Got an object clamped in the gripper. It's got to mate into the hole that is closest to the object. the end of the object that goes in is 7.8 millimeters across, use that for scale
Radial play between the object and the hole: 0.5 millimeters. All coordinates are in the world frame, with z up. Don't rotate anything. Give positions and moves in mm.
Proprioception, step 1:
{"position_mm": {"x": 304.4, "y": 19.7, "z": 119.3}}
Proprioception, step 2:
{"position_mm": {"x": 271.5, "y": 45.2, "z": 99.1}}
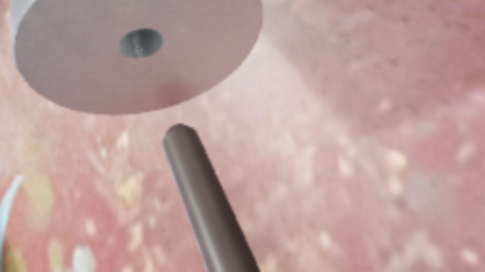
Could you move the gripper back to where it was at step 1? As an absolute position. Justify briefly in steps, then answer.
Now at {"x": 271.5, "y": 45.2, "z": 99.1}
Move by {"x": 32.9, "y": -25.5, "z": 20.2}
x: 271.5 + 32.9 = 304.4
y: 45.2 - 25.5 = 19.7
z: 99.1 + 20.2 = 119.3
Answer: {"x": 304.4, "y": 19.7, "z": 119.3}
